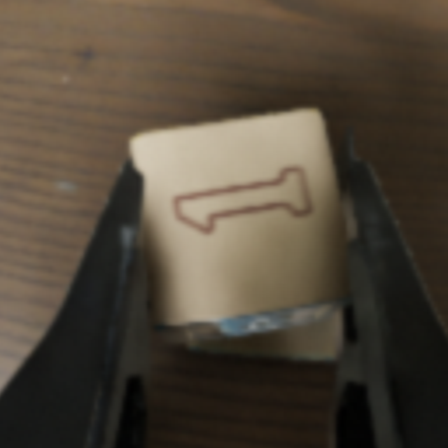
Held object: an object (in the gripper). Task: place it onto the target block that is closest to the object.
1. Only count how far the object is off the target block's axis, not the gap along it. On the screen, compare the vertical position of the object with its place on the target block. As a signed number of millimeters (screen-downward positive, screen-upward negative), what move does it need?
+5 mm

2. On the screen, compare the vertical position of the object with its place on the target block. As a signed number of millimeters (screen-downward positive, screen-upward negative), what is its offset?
-5 mm

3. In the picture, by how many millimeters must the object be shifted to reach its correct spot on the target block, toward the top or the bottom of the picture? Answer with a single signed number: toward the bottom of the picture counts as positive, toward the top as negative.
+5 mm

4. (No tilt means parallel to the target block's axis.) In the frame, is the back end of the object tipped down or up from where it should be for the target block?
up

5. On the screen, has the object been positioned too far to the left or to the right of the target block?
It has been positioned too far to the left.

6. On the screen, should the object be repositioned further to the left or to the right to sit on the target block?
It should be repositioned further to the right.

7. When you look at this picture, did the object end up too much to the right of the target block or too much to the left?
left

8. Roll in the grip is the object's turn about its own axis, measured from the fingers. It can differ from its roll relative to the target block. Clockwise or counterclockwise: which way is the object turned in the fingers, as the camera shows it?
counterclockwise

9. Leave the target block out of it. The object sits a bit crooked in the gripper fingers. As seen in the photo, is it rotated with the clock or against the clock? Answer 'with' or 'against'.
against

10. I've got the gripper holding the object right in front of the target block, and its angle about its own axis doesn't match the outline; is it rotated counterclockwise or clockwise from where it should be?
It's rotated 15° counterclockwise from where it should be.

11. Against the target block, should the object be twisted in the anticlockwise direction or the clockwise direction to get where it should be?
clockwise

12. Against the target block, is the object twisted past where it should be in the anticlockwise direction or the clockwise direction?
anticlockwise
